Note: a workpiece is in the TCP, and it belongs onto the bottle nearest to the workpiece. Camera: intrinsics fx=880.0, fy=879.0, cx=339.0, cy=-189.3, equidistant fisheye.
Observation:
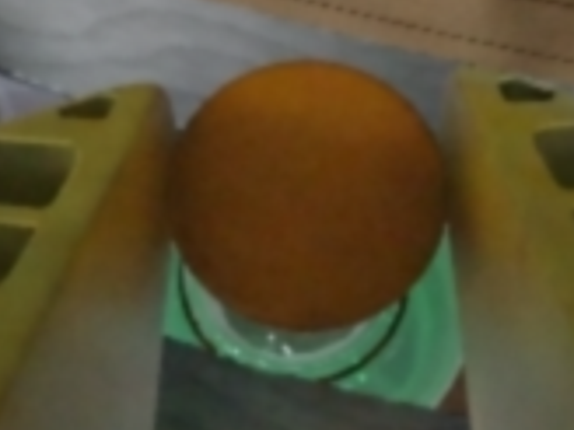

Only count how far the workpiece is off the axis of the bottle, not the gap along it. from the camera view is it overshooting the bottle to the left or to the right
to the right
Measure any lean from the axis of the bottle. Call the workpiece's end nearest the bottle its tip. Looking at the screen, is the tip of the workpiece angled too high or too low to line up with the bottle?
Too high
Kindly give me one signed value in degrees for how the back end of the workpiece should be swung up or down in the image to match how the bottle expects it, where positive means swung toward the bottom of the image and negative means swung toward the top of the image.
-4°
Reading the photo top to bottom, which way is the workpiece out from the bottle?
Toward the top
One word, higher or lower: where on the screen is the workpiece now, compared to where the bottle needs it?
higher
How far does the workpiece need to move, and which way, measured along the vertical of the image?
7 mm toward the bottom
